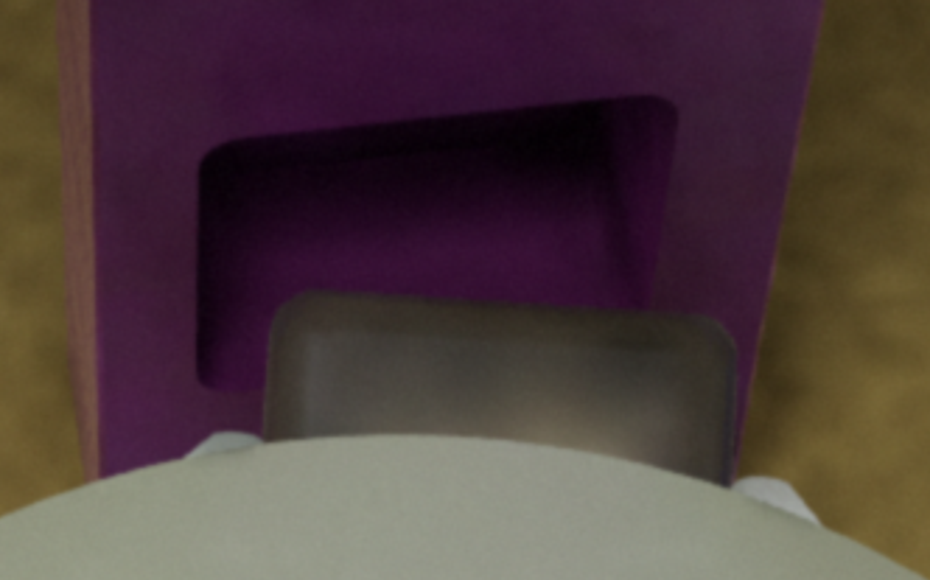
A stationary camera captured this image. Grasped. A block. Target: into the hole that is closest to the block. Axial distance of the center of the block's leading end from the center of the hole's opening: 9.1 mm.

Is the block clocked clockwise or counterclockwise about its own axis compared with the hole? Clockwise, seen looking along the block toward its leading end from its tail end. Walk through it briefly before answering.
Across its leading end, its midline runs from (282,318) to (718,346)
Matched to the hole, that would run from (282,316) to (717,348)
So it's rolled about 3° counterclockwise
Final answer: counterclockwise
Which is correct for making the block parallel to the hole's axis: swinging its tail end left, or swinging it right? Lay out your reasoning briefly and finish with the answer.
Leading end at (500,332)
10 mm back along its center line: (492,460)
If it were straight, that would be at (522,443)
The difference has a component of 32.1 px left
At about 13.09 px/mm, that's 32.1 / 13.09 = 2.5 mm
Its tail end leans asin(2.5 / 10) = 14° that way, so its leading end points right
Final answer: right
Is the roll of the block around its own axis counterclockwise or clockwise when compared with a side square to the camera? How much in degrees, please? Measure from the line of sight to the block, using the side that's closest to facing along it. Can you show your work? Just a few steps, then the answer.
Across its leading end, its midline runs from (282,318) to (718,346)
Square to the camera, that would run from (282,319) to (719,345)
So it's rolled about 1° clockwise
Final answer: clockwise, 1°
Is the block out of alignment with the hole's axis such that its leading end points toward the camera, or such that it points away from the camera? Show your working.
If it were straight, the block would be seen about 59° from end-on
It's seen about 80° from end-on
Its tail end leans 80 - 59 = 21° away from the camera, so its leading end points toward the camera
Final answer: toward
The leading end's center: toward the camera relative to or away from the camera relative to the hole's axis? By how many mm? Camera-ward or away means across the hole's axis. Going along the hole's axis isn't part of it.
toward, 0.8 mm
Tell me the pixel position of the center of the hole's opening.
(431,248)
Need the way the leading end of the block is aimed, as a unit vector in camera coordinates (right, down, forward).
[0.06, -0.99, 0.15]
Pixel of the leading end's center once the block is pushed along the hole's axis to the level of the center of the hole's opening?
(481,233)
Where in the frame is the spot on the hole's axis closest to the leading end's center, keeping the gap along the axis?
(449,347)
